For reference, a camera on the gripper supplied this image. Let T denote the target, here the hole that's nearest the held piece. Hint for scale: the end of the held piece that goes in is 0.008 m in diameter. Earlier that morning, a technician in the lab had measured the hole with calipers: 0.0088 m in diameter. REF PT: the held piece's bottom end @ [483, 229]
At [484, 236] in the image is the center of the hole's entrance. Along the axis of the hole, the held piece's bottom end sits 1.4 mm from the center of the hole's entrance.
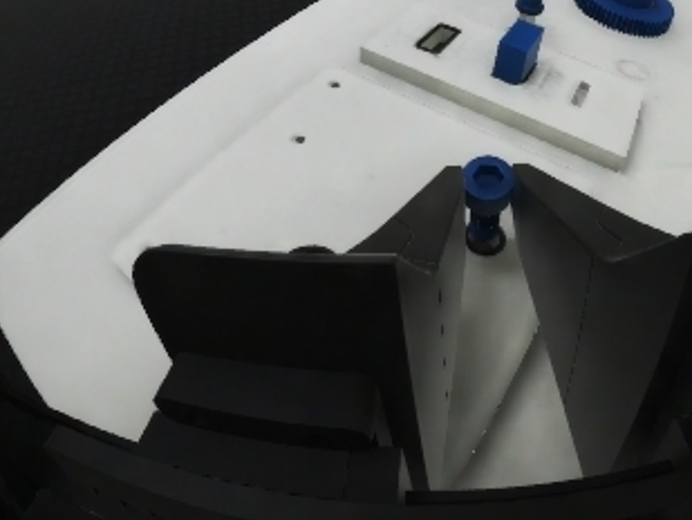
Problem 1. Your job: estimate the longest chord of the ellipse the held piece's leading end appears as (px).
29 px
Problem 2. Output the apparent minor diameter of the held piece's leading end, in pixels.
25 px
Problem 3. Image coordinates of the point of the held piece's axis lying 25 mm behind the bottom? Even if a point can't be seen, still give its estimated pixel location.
[487, 183]
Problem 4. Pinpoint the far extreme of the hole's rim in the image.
[488, 224]
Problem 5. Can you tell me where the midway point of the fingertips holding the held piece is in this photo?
[481, 185]
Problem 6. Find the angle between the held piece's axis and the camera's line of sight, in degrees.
26.3°
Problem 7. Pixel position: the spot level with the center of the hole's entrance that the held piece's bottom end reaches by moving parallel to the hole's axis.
[483, 232]
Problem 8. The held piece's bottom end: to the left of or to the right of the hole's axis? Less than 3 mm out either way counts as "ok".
ok
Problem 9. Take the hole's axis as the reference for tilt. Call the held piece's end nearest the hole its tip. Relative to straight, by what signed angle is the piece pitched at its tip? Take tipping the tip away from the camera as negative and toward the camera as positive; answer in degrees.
-8.5°
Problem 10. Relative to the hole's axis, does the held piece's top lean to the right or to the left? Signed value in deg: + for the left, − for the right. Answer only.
4.9
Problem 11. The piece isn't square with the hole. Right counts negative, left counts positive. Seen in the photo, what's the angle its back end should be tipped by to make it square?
-4.9°
